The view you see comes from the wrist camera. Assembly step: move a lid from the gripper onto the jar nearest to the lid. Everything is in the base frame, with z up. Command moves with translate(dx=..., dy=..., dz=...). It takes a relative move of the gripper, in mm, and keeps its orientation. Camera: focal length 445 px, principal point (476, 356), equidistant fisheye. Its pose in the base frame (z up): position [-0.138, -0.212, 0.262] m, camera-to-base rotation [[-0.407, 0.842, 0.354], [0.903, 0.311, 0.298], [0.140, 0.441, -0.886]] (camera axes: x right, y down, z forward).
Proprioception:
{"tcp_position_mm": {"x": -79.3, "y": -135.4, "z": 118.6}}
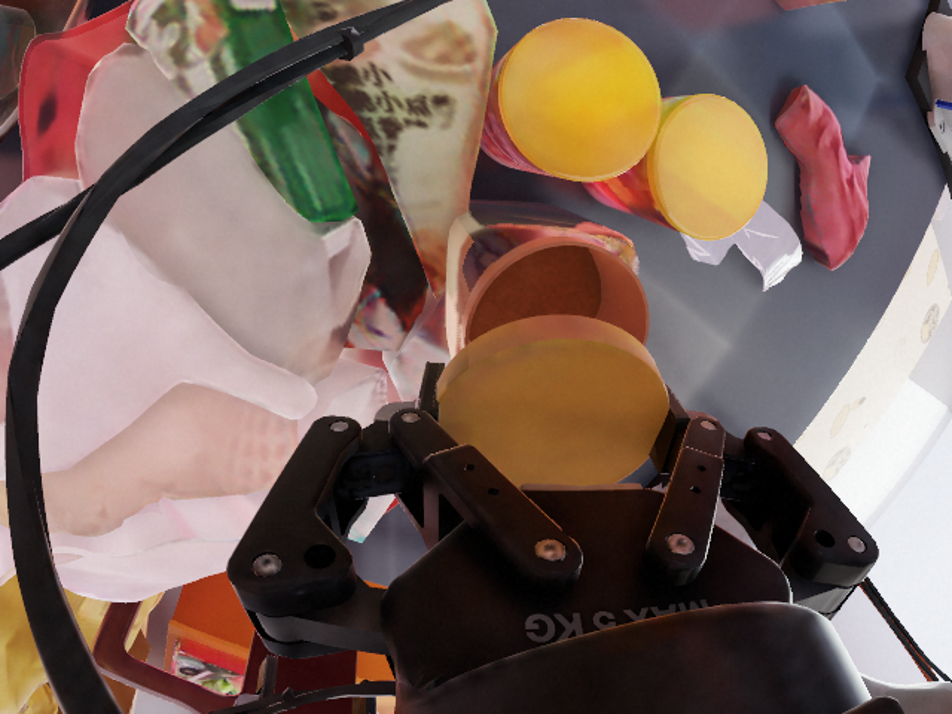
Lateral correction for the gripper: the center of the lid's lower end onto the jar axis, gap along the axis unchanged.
translate(dx=-19.4, dy=3.5, dz=0.0)
